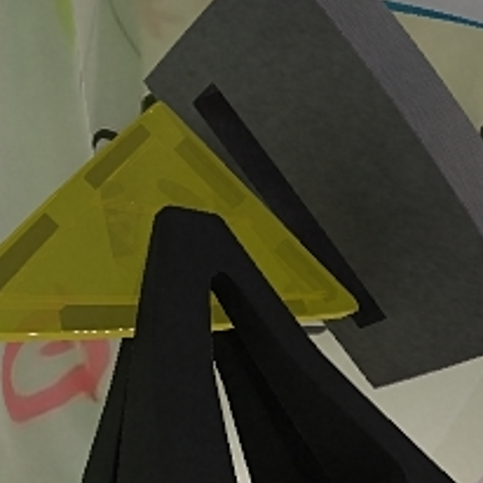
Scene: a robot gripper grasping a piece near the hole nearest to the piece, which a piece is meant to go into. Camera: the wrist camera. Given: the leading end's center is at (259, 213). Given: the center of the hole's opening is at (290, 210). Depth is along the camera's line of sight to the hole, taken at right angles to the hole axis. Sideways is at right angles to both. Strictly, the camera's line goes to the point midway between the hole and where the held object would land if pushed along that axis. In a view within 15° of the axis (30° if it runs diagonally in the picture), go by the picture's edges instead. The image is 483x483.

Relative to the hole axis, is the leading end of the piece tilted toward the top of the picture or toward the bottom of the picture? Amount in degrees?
Up, 14 deg

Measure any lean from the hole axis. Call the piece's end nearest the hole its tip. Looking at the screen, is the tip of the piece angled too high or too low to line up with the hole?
Too high

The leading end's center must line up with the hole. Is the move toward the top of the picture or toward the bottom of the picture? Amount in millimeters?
Down, 4.6 mm

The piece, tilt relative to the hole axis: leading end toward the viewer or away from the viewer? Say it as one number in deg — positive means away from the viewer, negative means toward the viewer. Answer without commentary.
+3

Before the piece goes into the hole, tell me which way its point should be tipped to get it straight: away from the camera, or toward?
Toward
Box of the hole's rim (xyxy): [191, 81, 387, 329]
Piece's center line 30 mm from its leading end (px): (217, 298)
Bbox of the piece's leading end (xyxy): [148, 98, 359, 310]
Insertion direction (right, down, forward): [0.49, -0.41, 0.77]
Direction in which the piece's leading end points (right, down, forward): [0.28, -0.54, 0.79]
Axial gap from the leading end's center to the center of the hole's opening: 9.3 mm
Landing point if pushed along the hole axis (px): (277, 197)
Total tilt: 14 deg
